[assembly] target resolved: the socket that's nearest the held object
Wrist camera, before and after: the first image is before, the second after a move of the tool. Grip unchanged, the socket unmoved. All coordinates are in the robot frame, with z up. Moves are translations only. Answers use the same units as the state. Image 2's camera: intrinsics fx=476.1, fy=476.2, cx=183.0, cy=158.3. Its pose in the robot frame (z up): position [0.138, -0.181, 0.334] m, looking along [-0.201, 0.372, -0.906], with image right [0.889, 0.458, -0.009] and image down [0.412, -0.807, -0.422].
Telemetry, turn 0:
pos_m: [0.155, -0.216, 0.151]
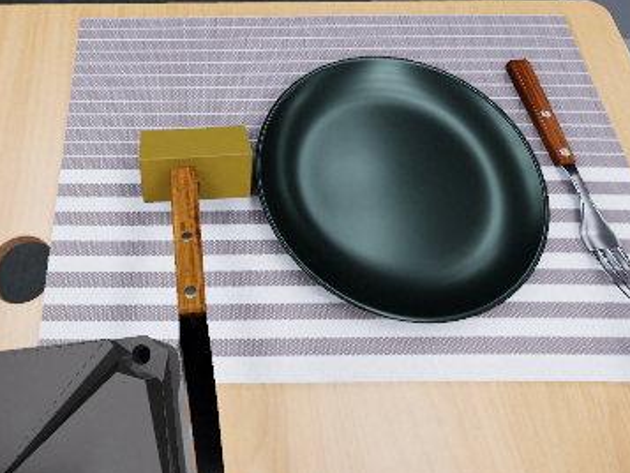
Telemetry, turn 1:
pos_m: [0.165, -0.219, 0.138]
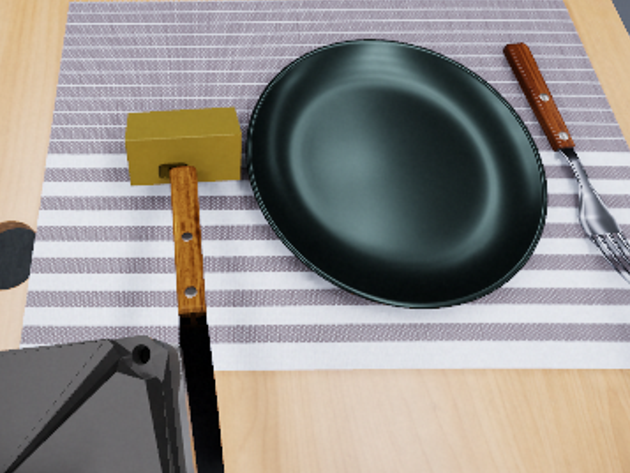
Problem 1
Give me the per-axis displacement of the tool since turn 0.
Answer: [0.010, -0.003, -0.013]
